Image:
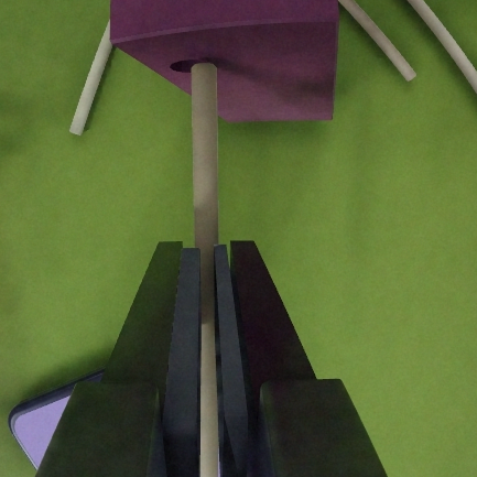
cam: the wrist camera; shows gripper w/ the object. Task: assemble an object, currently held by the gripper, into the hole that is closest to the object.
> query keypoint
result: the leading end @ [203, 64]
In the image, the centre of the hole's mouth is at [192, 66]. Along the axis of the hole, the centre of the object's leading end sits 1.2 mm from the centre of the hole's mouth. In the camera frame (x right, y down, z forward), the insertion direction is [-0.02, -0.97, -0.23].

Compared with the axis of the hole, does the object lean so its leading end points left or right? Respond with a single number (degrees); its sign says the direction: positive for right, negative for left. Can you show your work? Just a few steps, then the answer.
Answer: Leading end at [203, 64]
50 mm back along its center line: [207, 346]
If it were straight, that would be at [209, 355]
The difference has a component of 0.9 px left
At about 5.52 px/mm, that's 0.9 / 5.52 = 0.2 mm
Its tail end leans asin(0.2 / 50) = 0° that way
So: 0
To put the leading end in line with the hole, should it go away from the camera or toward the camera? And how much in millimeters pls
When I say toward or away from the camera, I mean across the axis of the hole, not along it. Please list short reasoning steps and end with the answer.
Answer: Leading end at [203, 64], hole at [192, 66]
Gap along the axis ≈ 1.2 mm
Pushed straight in, it lands at [203, 58]
Its miss has a component of 8.0 px toward the camera
Scale that way ≈ 1.71 px/mm
Offset = 8.0 / 1.71 = 4.7 mm
So: away, 4.7 mm
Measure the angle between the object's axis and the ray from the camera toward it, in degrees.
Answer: 78°
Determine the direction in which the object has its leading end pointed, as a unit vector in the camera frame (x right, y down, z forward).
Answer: [-0.02, -0.95, -0.32]
